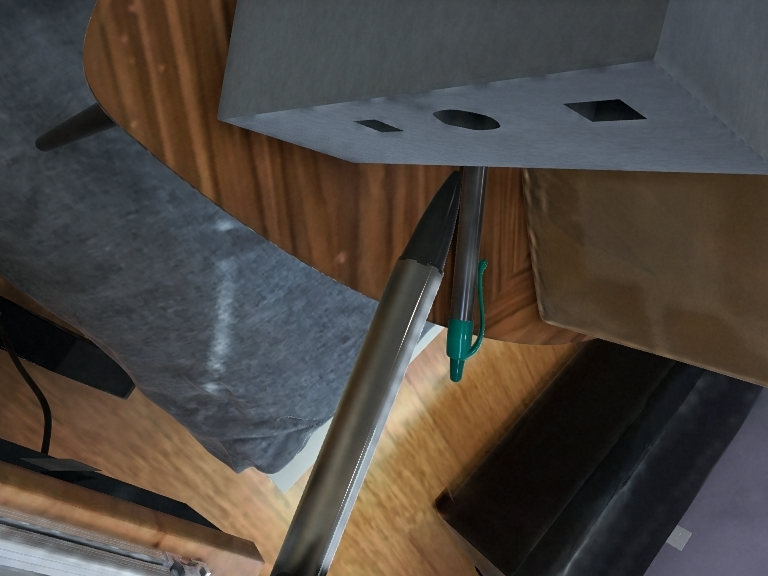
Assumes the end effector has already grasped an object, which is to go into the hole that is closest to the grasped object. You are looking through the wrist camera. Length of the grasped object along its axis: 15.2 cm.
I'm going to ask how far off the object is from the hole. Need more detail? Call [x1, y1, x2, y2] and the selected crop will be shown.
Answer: [330, 60, 630, 360]
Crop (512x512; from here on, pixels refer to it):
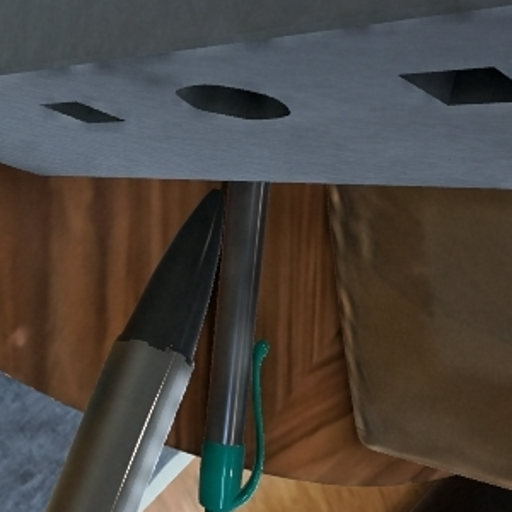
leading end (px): x=217, y=191
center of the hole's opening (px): x=232, y=103
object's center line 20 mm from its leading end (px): x=150, y=363
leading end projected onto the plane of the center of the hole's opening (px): x=236, y=109
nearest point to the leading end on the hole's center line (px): x=213, y=187
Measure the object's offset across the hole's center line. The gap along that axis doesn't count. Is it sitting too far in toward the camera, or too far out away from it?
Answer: Too far out away from it
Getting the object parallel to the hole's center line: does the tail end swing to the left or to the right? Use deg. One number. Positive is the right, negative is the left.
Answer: 9
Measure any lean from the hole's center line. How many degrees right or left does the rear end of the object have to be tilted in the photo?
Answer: 9° right.
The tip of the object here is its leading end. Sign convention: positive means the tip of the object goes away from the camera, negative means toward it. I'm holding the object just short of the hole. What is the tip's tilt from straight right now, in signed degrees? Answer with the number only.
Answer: 12
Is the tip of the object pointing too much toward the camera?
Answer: No
